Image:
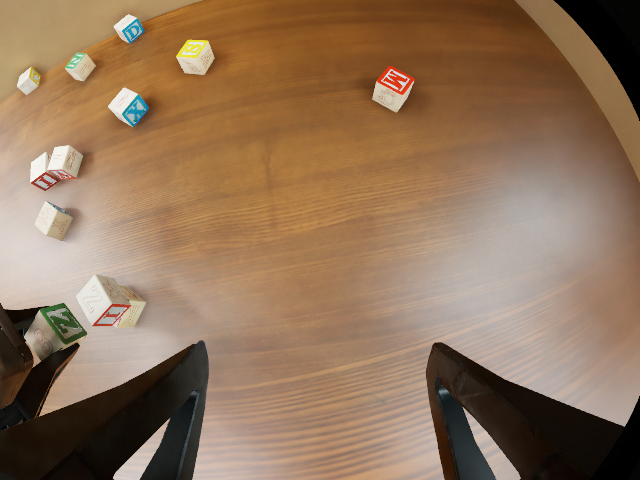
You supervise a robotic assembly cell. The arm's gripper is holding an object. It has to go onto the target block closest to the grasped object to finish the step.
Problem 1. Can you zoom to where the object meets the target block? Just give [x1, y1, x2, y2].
[0, 220, 200, 420]
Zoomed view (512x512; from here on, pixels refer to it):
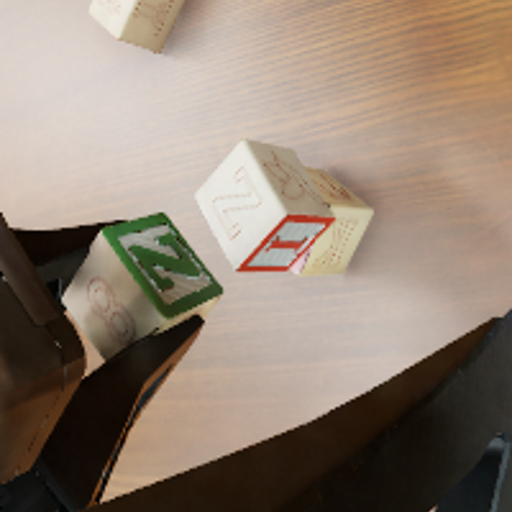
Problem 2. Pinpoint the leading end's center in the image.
(171, 282)
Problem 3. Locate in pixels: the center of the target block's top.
(237, 205)
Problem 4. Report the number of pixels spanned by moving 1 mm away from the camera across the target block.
2.2
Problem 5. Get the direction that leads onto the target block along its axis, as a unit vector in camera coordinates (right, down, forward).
[0.00, 0.22, 0.98]
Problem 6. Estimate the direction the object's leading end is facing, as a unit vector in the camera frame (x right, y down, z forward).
[-0.13, 0.01, 0.99]
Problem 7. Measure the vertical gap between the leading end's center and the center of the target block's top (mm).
23
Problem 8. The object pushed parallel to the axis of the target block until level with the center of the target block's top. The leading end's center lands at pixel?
(220, 281)
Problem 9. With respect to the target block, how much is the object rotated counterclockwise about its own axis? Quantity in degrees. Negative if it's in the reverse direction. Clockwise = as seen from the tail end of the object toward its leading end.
2
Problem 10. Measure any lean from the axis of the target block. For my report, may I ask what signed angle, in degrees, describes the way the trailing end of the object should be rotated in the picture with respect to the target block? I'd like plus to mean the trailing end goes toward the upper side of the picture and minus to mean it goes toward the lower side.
+12°
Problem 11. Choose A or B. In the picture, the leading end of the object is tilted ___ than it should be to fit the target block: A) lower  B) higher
B
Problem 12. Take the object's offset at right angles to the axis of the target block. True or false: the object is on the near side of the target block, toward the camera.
False
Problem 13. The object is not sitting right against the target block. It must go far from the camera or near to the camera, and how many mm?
Near to the camera, by 8 mm.
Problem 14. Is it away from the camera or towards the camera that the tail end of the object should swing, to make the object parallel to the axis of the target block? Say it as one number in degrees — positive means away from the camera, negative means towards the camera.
7
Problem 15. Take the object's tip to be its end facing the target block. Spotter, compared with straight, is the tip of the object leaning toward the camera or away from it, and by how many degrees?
Away from the camera, 7°
